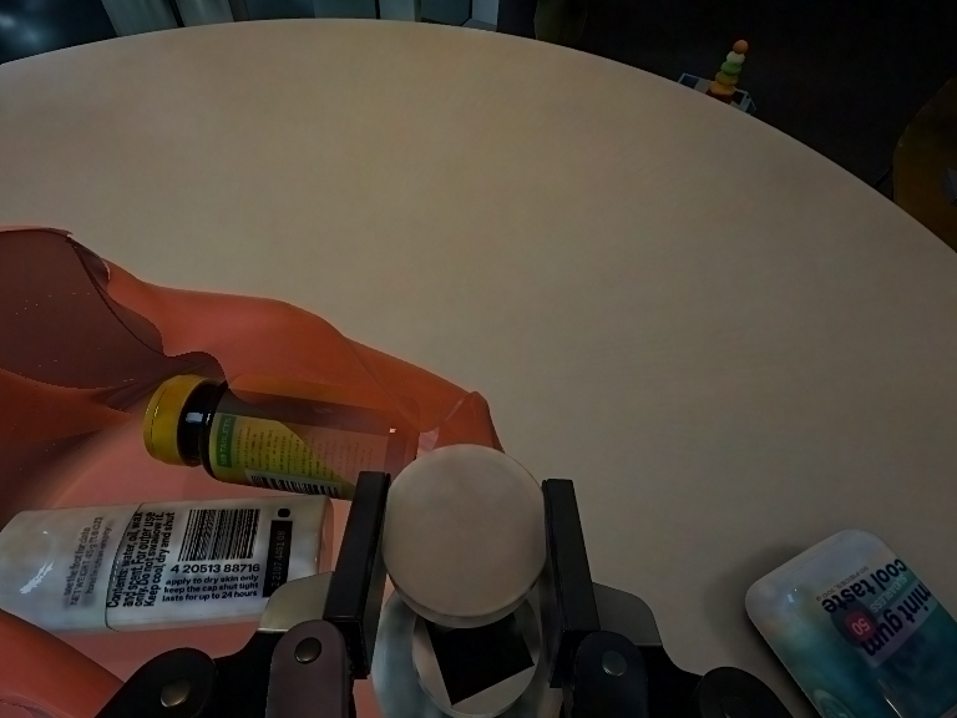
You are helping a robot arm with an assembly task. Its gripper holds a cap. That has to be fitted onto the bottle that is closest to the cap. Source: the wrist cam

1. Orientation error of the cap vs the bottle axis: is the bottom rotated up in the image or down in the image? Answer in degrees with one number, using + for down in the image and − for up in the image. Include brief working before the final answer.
Bottom at (464,539)
10 mm back along its center line: (465,525)
If it were straight, that would be at (465,526)
The difference has a component of 0.6 px up in the image
At about 4.37 px/mm, that's 0.6 / 4.37 = 0.1 mm
Its back end leans asin(0.1 / 10) = 1° that way, so its bottom points down in the image
=> 1
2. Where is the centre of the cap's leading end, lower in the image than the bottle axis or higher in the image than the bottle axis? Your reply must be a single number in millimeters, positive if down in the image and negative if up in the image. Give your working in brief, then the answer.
Bottom at (464,539), bottle at (476,637)
Gap along the axis ≈ 12.2 mm
Pushed straight on, it lands at (463,552)
Its miss has a component of 84.4 px up in the image
Scale that way ≈ 4.26 px/mm
Offset = 84.4 / 4.26 = 19.8 mm
=> -19.8
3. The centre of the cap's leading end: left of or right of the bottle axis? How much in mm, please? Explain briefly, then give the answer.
Bottom at (464,539), bottle at (476,637)
Gap along the axis ≈ 12.2 mm
Pushed straight on, it lands at (463,552)
Its miss has a component of 14.3 px left
Scale that way ≈ 3.95 px/mm
Offset = 14.3 / 3.95 = 3.6 mm
=> 3.6 mm left
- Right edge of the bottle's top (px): (540,638)
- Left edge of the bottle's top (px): (412,637)
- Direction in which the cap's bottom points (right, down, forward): [-0.04, 0.59, 0.81]
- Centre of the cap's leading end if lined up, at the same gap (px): (479,629)
